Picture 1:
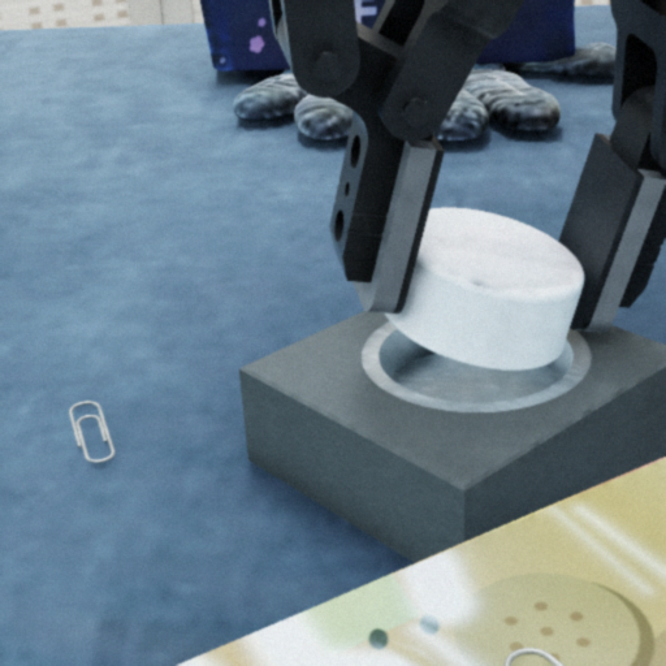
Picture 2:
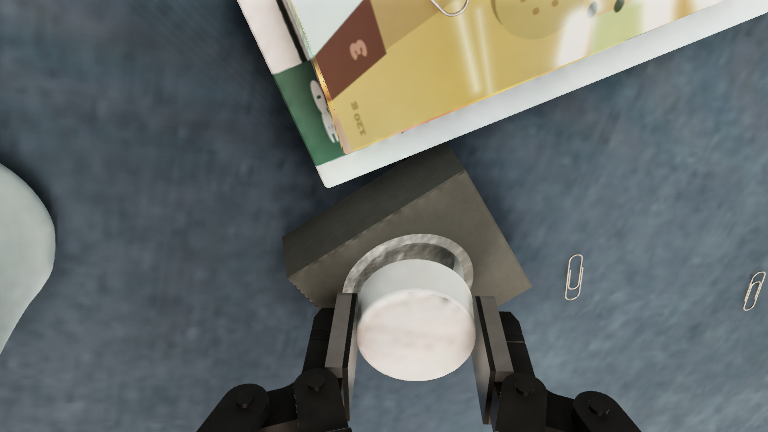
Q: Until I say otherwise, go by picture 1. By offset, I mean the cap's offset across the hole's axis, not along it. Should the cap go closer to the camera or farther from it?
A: Closer
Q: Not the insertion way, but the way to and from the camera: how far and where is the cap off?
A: 1.6 mm too far from the camera
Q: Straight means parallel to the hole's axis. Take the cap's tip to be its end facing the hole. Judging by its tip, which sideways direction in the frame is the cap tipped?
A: Left
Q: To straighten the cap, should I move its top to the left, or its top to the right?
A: Top to the left
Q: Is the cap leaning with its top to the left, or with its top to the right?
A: Top to the right
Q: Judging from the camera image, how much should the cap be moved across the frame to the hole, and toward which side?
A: 0.8 mm toward the right
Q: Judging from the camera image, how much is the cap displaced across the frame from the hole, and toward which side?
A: 0.8 mm toward the left
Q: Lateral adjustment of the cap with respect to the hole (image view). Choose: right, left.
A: Right
